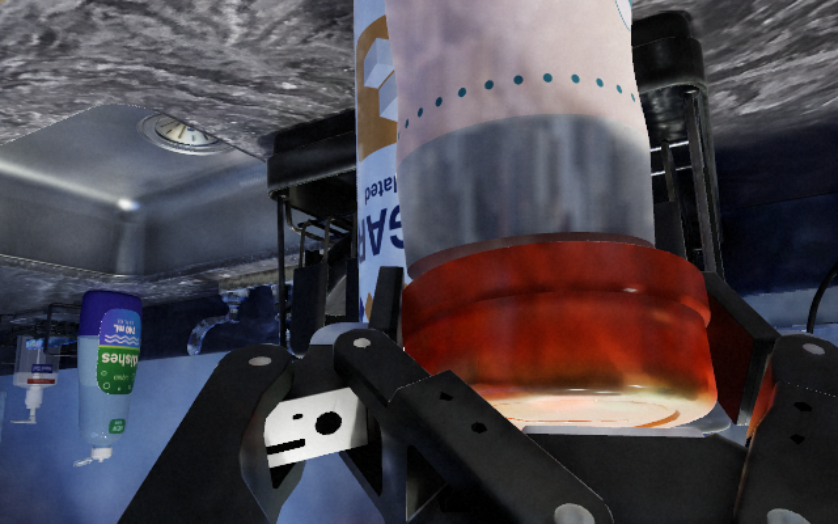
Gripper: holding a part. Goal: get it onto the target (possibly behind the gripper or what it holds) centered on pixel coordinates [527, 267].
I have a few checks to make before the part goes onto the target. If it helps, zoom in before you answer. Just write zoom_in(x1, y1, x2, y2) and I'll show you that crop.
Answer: zoom_in(310, 44, 790, 524)
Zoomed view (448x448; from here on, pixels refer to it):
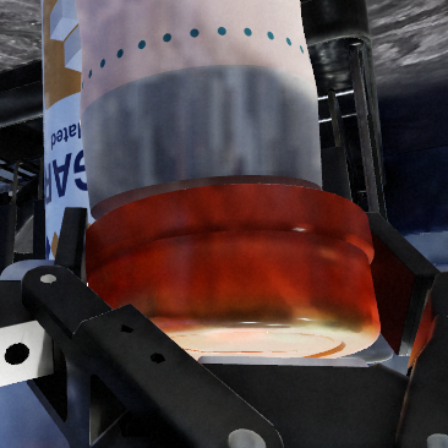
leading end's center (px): (219, 240)
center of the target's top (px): (202, 208)
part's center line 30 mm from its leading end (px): (229, 349)
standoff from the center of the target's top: 8 mm
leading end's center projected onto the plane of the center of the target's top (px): (216, 210)
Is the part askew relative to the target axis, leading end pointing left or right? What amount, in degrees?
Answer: 0 deg
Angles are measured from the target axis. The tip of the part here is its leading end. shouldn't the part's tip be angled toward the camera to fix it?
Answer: yes
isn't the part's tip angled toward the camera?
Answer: no
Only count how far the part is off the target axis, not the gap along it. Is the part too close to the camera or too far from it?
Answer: Too far
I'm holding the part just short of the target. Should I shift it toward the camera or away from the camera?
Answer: I should shift it toward the camera.
